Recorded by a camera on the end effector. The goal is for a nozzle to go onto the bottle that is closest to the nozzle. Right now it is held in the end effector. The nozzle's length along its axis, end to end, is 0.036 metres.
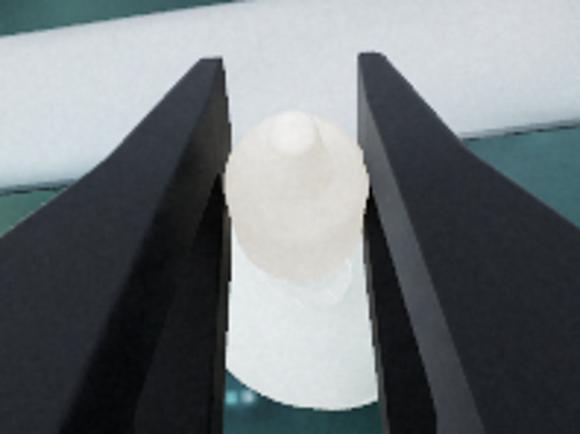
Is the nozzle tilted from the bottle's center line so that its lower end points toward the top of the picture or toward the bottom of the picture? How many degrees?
1 degree down

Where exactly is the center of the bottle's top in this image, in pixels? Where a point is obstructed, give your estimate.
(302, 254)

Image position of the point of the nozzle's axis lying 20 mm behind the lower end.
(291, 173)

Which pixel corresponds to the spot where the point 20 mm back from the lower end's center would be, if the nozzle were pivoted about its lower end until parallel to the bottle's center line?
(276, 177)

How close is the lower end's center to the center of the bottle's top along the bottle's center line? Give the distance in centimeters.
Can't tell exactly from nearly end-on: probably 1.50 to 3.10 cm. A look from the side would settle it.

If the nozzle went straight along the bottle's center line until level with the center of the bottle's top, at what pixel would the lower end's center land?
(316, 249)

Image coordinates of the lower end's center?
(298, 217)

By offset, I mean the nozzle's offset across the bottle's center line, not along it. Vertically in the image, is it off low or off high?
High

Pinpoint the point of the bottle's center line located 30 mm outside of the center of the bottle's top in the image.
(273, 211)

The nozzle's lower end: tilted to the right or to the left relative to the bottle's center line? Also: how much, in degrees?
5 degrees left

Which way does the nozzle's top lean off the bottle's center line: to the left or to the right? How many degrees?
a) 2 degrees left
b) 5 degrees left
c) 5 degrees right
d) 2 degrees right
c
